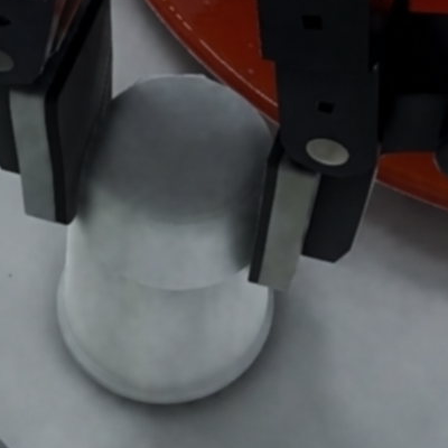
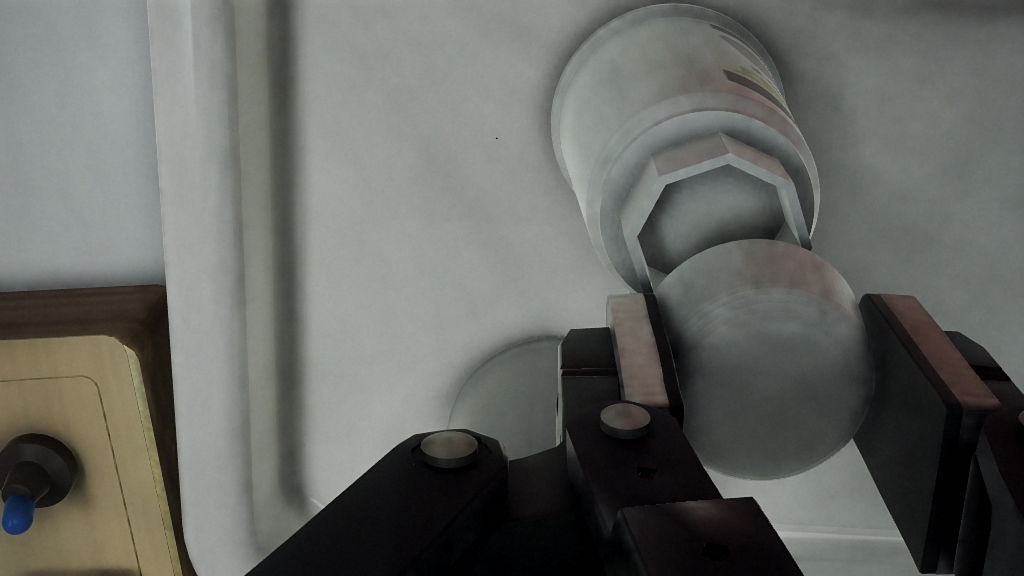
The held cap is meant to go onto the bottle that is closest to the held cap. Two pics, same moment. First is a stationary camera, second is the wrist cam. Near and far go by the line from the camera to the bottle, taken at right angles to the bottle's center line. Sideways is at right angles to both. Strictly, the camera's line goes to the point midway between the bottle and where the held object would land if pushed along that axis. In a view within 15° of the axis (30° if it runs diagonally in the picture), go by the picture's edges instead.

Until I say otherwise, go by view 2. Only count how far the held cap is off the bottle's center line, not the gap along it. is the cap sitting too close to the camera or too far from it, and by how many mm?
too far from the camera, 14 mm

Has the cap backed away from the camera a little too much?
Yes
